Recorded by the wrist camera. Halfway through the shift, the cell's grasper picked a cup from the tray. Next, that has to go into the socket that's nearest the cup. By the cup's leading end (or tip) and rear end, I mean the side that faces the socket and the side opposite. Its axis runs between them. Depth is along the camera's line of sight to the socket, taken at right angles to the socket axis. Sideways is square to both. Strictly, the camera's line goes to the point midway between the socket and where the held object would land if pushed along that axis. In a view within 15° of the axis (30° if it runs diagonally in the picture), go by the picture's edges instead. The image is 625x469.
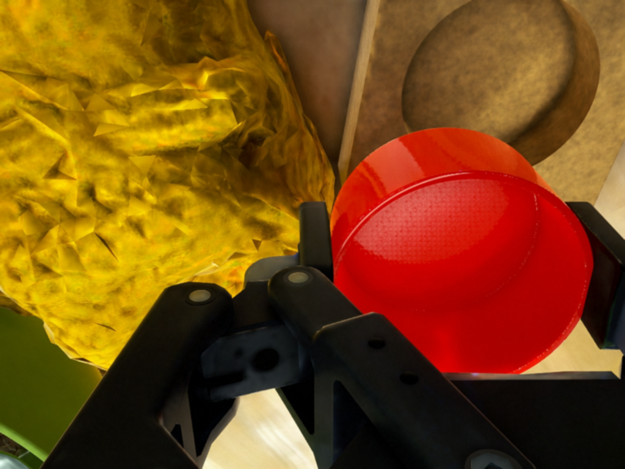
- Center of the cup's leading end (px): (436, 226)
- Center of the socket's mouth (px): (499, 92)
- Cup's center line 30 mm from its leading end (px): (456, 285)
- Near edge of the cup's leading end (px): (384, 142)
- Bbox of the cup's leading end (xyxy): [331, 126, 543, 312]
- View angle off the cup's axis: 30 deg
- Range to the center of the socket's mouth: 20.8 cm
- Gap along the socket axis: 39 mm
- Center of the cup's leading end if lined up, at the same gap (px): (543, 148)
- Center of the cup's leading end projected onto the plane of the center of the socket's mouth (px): (411, 162)
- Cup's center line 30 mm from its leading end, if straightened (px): (462, 296)
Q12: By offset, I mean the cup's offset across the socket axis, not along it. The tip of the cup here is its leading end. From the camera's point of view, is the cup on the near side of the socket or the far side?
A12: The far side.
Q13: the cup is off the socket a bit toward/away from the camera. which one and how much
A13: away, 6 mm
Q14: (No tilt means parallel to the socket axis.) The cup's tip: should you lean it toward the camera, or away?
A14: toward
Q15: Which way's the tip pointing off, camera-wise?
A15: Away from the camera.
